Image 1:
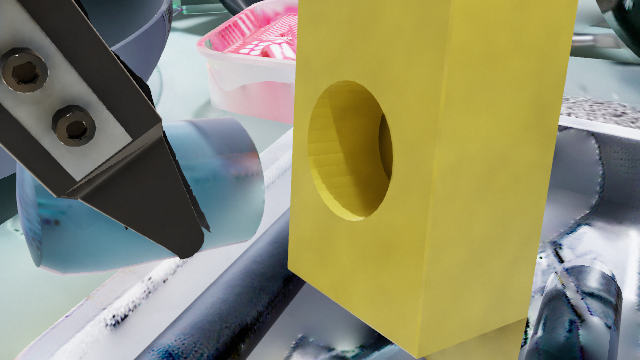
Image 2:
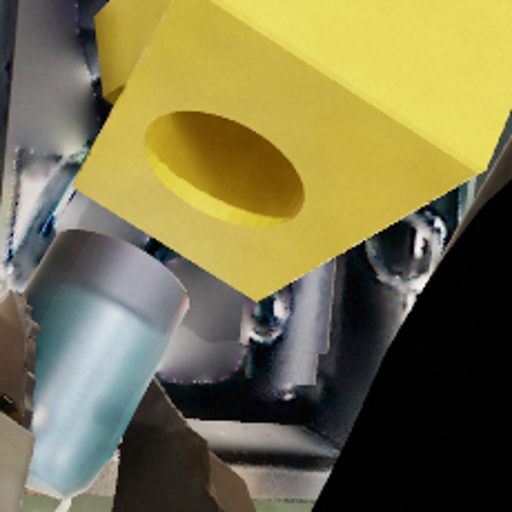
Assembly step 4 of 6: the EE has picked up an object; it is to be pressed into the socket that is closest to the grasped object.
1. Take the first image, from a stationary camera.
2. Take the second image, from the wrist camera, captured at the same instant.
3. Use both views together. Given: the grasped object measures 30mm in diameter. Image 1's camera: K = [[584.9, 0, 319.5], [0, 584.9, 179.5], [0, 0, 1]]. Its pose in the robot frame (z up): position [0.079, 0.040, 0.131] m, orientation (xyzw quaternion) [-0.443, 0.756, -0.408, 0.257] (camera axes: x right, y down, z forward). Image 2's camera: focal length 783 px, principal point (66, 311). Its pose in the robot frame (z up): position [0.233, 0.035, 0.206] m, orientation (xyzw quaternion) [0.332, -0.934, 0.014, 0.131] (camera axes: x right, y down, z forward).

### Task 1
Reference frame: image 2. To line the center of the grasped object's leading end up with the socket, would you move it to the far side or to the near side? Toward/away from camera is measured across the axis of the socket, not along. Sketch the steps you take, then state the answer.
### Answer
Image 2: leading end at (121, 271), socket at (220, 173)
Image 1: leading end at (234, 179), socket at (346, 151)
Let g be the gap along the axis, d the offset away from image 2's camera, and s the offset to the right in image 2
s ≈ -7.6 mm
In image 2 it looks 25.9 mm out along the axis: 0.85 g + 0.53 d + 0.01 s = 25.9
In image 1 it looks 4.0 mm across the axis (down is positive): 0.99 d + 0.15 s = 4.0
Solving: g = 27.3 mm, d = 5.2 mm
So: Near side
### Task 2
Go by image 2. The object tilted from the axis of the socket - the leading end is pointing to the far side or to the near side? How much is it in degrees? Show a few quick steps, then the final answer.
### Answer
If it were straight, the object would be seen about 67° from end-on
It's seen about 69° from end-on
Its tail end leans 69 - 67 = 2° to the far side, so its leading end points to the near side
So: 2° to the near side
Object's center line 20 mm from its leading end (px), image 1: (151, 192)
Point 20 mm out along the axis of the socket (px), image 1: (277, 158)
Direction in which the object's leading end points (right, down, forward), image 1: [0.81, -0.13, 0.57]
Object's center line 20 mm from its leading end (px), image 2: (74, 356)
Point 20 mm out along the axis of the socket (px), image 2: (177, 251)
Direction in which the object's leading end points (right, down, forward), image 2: [0.47, -0.83, 0.29]
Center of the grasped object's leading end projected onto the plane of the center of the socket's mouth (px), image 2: (181, 167)
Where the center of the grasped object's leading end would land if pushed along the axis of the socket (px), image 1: (328, 168)
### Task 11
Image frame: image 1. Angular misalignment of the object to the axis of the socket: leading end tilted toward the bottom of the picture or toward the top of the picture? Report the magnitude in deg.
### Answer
1° up
